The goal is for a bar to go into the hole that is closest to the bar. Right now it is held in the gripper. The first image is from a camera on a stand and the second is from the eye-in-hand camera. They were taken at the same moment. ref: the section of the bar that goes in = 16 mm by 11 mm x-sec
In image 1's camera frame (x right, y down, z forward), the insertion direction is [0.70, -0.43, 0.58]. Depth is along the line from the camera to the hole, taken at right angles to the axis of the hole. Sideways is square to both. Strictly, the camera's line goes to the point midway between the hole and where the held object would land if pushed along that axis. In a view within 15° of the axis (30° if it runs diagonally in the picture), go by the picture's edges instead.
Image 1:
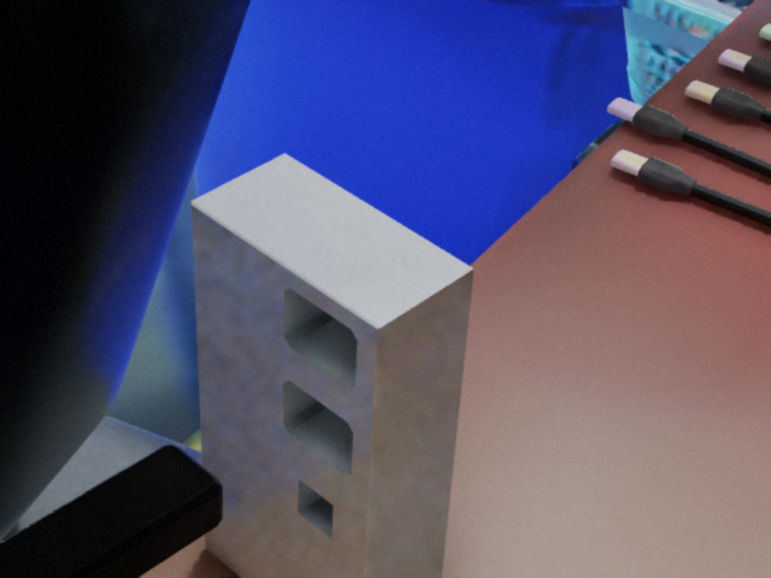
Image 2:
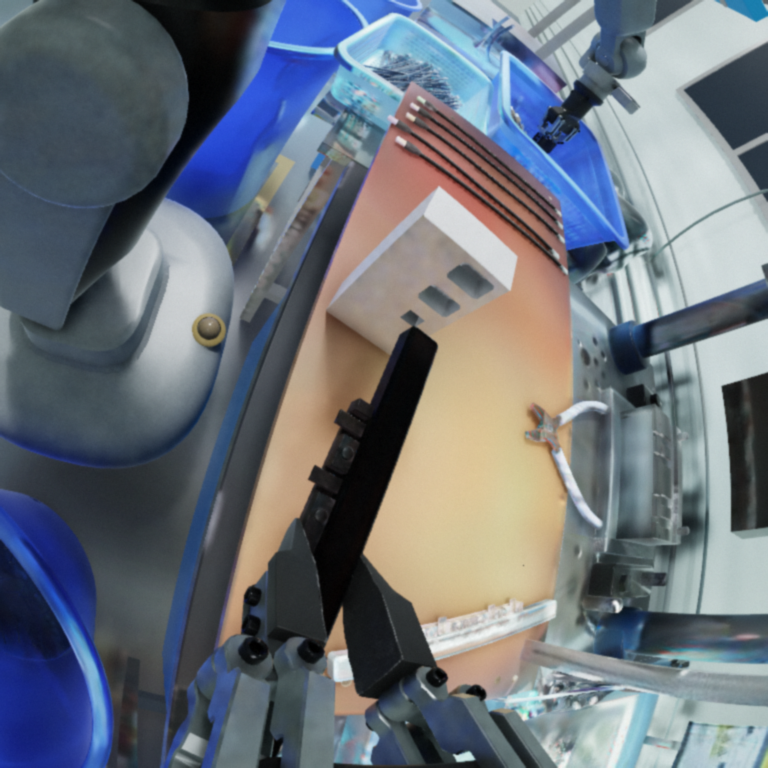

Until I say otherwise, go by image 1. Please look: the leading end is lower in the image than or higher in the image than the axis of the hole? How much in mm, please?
higher, 4 mm
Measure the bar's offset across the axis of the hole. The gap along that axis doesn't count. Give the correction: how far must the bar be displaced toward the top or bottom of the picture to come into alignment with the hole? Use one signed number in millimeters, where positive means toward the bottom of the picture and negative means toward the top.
+4 mm
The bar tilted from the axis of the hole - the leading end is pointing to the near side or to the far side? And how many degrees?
far side, 1 deg
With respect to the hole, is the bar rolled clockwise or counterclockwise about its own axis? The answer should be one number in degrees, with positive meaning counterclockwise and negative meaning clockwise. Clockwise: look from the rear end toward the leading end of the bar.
-1
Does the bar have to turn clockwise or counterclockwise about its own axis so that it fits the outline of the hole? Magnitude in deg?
counterclockwise, 1 deg
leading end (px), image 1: (199, 479)
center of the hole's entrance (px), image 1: (317, 427)
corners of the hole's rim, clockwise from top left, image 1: (283, 376), (353, 426), (351, 479), (283, 428)
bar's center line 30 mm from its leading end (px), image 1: (66, 562)
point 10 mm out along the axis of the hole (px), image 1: (279, 452)
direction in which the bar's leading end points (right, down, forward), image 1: [0.70, -0.41, 0.59]
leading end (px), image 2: (420, 337)
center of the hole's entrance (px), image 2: (438, 301)
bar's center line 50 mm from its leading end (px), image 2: (381, 435)
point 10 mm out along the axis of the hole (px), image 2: (433, 316)
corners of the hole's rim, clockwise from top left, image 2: (415, 295), (433, 283), (462, 307), (444, 318)
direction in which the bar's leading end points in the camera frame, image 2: [0.34, -0.81, 0.48]
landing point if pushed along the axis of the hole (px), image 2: (436, 295)
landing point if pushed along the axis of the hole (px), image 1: (305, 410)
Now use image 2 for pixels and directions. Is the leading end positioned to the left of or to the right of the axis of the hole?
left
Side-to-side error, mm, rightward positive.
-2 mm
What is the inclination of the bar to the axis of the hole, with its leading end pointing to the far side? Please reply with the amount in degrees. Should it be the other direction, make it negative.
1
